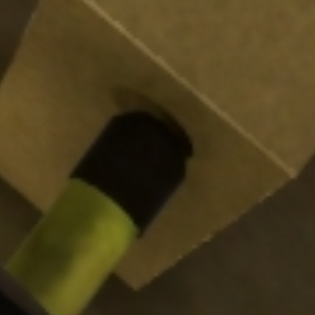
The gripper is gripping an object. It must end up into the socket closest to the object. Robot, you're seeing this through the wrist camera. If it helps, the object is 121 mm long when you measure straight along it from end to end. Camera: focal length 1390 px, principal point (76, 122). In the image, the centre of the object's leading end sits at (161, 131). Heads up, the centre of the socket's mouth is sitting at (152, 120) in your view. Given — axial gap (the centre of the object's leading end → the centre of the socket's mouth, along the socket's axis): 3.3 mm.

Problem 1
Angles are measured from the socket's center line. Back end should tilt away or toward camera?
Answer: toward

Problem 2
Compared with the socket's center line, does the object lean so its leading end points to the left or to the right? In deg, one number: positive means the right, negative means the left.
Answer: 0

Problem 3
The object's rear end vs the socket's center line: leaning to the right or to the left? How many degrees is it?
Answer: 0°

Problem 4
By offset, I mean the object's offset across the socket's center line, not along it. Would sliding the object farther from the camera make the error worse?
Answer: No

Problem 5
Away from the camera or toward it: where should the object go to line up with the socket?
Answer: Away from it

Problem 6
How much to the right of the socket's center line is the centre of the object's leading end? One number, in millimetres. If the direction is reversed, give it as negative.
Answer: 2.1

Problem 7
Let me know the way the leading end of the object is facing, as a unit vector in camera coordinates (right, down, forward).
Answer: [0.63, -0.73, 0.26]

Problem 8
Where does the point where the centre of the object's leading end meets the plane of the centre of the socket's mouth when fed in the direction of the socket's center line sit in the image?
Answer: (175, 114)
